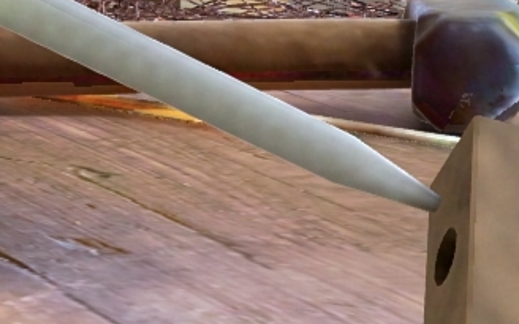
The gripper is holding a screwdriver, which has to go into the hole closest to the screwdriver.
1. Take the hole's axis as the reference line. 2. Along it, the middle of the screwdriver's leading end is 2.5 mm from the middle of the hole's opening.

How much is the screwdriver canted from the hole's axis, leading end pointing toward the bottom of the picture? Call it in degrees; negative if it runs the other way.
10
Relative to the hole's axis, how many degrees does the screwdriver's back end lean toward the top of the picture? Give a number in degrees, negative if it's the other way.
10
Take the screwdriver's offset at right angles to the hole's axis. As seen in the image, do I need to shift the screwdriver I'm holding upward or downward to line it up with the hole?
downward
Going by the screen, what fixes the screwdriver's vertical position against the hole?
Bring it lower
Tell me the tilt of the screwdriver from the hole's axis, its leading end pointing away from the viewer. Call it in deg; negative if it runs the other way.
4
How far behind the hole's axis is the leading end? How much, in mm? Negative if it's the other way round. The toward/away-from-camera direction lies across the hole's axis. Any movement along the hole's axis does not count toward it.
0
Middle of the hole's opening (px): (445, 256)
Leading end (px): (436, 205)
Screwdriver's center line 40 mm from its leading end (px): (109, 46)
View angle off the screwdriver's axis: 71°
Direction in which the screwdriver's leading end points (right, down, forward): [0.85, 0.37, 0.36]
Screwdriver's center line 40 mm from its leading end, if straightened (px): (83, 110)
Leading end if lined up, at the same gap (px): (424, 251)
